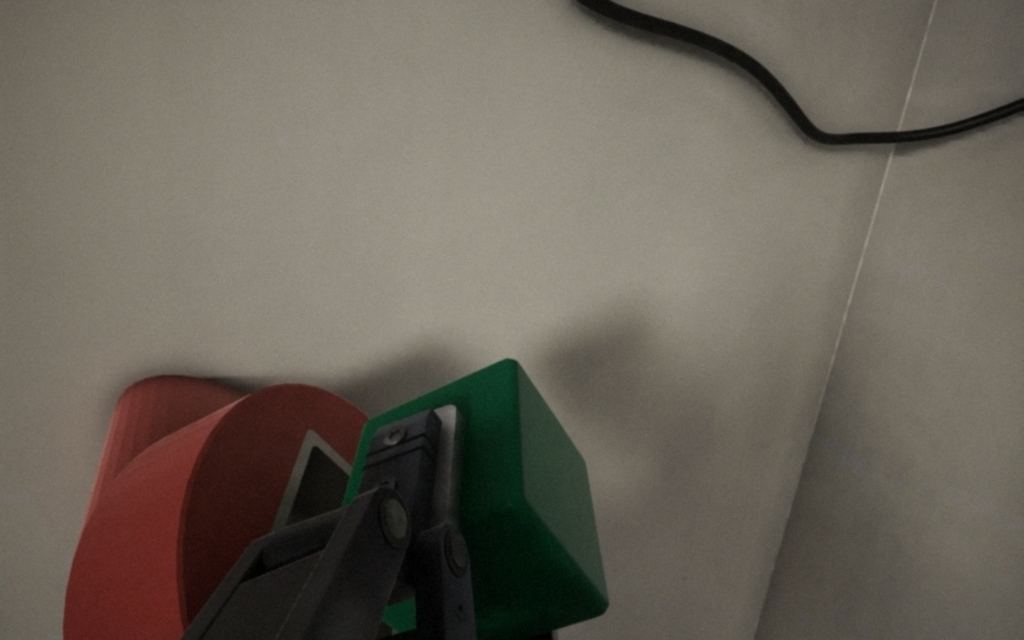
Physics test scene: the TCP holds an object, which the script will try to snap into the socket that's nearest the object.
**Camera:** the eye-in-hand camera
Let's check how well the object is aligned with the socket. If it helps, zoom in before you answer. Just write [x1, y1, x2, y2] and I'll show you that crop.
[110, 140, 610, 640]
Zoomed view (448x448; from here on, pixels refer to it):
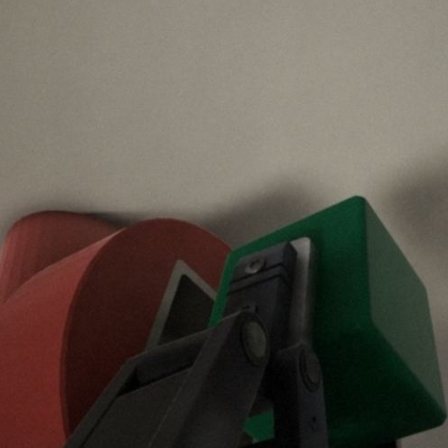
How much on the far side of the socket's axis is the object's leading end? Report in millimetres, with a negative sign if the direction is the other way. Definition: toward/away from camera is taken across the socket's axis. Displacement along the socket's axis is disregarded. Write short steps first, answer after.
Leading end at (258, 355), socket at (212, 374)
Gap along the axis ≈ 21.3 mm
Pushed straight in, it lands at (203, 377)
Its miss has a component of 10.1 px nearer to the camera
Scale that way ≈ 2.0 px/mm
Offset = 10.1 / 2.0 = 5.0 mm
Answer: -5.0
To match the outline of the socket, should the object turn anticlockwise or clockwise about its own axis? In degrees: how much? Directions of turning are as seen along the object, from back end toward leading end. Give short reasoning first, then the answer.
Across its leading end, its midline runs from (245, 435) to (268, 294)
Matched to the socket, that would run from (245, 436) to (267, 293)
So it's rolled about 1° clockwise
Answer: 1° anticlockwise
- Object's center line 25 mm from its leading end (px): (327, 329)
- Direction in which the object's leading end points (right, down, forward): [-0.88, 0.41, 0.24]
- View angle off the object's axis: 58°
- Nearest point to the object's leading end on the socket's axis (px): (266, 353)
